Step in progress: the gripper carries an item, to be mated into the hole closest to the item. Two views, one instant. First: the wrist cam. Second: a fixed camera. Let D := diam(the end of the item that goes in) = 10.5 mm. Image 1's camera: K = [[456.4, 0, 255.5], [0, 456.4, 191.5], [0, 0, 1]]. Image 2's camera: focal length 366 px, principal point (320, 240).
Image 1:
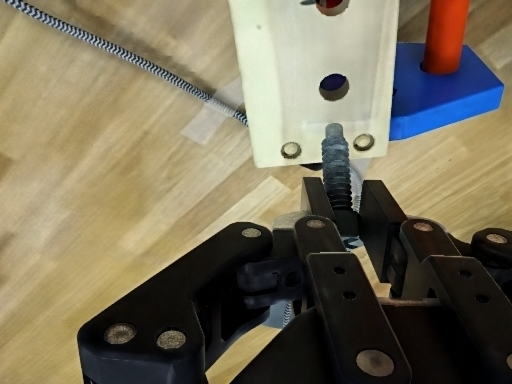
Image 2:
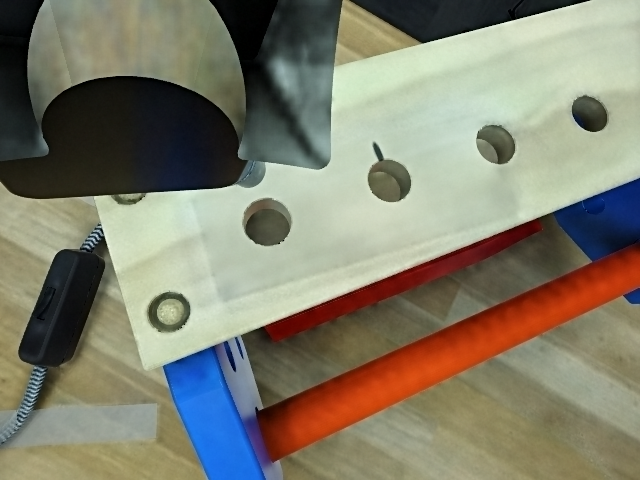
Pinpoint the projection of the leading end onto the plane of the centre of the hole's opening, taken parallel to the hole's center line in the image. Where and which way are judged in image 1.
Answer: (325, 92)
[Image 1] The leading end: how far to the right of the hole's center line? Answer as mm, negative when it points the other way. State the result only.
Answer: -4.4
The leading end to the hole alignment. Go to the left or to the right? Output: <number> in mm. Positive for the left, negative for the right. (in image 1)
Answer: -4.4
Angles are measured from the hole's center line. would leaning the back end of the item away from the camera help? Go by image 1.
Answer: no
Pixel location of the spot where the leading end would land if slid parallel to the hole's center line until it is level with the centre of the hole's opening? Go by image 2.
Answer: (256, 211)
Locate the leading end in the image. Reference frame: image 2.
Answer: (250, 171)
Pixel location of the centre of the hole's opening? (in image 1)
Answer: (334, 87)
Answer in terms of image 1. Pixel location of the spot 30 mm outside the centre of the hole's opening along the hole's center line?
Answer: (343, 121)
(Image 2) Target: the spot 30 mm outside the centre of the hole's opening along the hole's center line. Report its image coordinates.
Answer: (266, 186)
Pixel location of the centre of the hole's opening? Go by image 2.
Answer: (267, 221)
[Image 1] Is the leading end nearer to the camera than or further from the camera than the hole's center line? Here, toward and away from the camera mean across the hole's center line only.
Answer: Further
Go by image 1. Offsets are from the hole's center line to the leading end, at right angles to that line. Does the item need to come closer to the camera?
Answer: Yes.
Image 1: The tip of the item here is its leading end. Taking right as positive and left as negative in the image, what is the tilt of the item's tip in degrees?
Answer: 9°
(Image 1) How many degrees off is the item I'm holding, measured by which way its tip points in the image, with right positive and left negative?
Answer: 9°
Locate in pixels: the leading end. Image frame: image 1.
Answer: (333, 127)
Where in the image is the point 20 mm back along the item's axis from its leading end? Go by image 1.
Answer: (336, 169)
